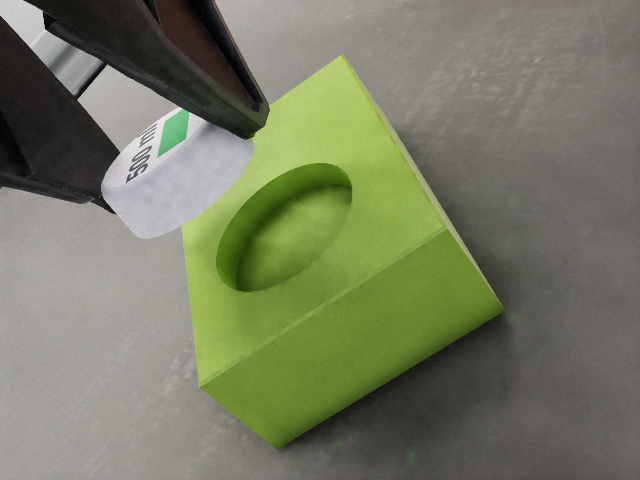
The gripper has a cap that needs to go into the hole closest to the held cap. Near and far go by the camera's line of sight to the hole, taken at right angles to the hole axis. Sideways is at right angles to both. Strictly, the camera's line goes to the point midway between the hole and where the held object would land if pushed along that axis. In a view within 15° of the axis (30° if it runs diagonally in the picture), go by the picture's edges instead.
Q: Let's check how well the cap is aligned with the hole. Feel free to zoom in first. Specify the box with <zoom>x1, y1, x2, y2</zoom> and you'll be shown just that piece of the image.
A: <zoom>50, 0, 430, 380</zoom>
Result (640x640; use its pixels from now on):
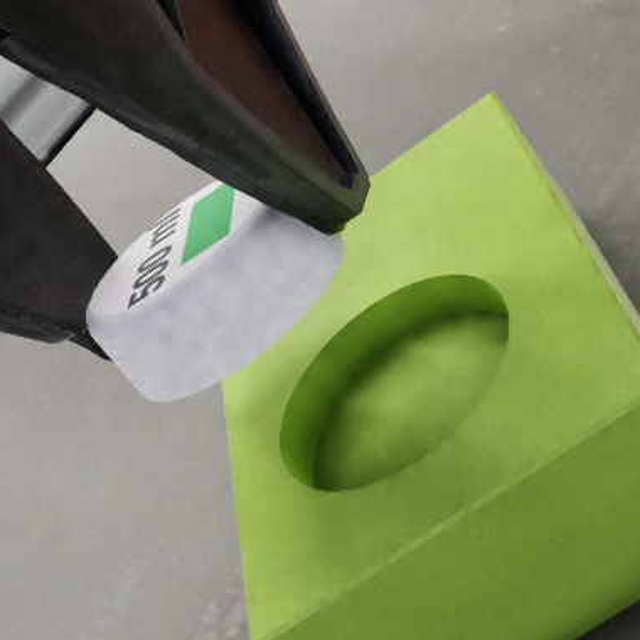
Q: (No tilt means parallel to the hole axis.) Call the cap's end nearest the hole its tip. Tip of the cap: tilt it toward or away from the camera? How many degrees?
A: Away, 8°
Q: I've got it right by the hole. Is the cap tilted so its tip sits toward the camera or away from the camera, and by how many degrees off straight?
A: Tip toward the camera, 8°
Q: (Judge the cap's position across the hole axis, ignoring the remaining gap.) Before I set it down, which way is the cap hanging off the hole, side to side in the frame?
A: Left
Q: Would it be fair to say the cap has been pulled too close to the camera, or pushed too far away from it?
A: pushed
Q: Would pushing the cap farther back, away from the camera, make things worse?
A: Yes
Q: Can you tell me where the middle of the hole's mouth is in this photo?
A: (390, 377)
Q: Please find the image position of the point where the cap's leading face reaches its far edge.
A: (215, 282)
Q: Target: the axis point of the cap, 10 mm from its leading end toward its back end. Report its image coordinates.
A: (191, 253)
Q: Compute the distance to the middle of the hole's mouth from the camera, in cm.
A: 16.7 cm
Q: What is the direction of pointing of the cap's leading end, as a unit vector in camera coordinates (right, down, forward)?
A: [0.54, 0.70, 0.47]
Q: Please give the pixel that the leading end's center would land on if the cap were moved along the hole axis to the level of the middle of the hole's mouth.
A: (312, 386)
